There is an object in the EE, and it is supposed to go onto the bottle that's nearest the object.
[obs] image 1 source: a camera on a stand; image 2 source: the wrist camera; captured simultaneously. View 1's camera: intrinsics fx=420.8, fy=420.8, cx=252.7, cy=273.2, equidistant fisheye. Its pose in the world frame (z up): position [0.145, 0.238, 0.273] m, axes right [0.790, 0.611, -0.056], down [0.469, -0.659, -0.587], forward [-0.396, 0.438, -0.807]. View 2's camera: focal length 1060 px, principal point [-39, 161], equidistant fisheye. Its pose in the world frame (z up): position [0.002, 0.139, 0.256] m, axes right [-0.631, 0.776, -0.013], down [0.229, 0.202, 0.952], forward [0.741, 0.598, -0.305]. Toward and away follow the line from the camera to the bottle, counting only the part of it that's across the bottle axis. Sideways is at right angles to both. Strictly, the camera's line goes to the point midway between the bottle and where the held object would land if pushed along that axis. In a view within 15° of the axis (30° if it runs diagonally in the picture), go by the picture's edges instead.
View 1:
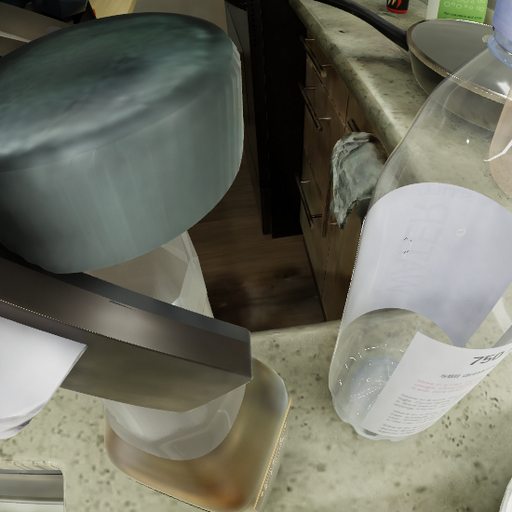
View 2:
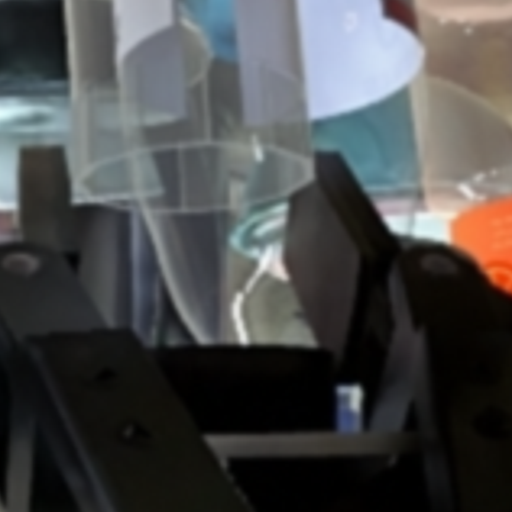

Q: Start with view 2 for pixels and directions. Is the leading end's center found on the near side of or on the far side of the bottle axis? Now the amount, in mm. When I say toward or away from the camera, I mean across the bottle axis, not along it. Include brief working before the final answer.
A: View 2: leading end at [196, 359], bottle at [194, 181]
View 1: leading end at [101, 160], bottle at [105, 270]
Let g be the gap along the axis, d the offset away from view 2's camera, and s the offset to the right in view 2
s ≈ -0.8 mm
In view 2 it looks 25.9 mm out along the axis: 0.96 g + 0.28 d = 25.9
In view 1 it looks 6.7 mm across the axis (right is positive): 0.94 d + 0.35 s = 6.7
Solving: g = 24.8 mm, d = 7.4 mm
So: far side, 7.4 mm
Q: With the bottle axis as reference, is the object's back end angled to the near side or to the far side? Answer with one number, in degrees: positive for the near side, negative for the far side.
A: -2
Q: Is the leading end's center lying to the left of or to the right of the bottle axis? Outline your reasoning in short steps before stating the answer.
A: Leading end at [196, 359], bottle at [194, 181]
Gap along the axis ≈ 24.8 mm
Pushed straight on, it lands at [189, 195]
Its miss has a component of 5.2 px left
Scale that way ≈ 6.76 px/mm
Offset = 5.2 / 6.76 = 0.8 mm
So: left
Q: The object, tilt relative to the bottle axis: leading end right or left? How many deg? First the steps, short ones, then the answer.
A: Leading end at [196, 359]
10 mm back along its center line: [196, 427]
If it were straight, that would be at [197, 427]
The difference has a component of 1.3 px left
At about 6.93 px/mm, that's 1.3 / 6.93 = 0.2 mm
Its back end leans asin(0.2 / 10) = 1° that way, so its leading end points right
So: right, 1 degree
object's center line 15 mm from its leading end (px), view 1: [72, 70]
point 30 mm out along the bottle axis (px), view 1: [42, 143]
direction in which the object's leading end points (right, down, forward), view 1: [0.02, 0.58, 0.82]
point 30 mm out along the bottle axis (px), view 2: [202, 389]
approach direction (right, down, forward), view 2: [0.01, -0.95, 0.31]
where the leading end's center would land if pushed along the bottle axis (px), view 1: [143, 264]
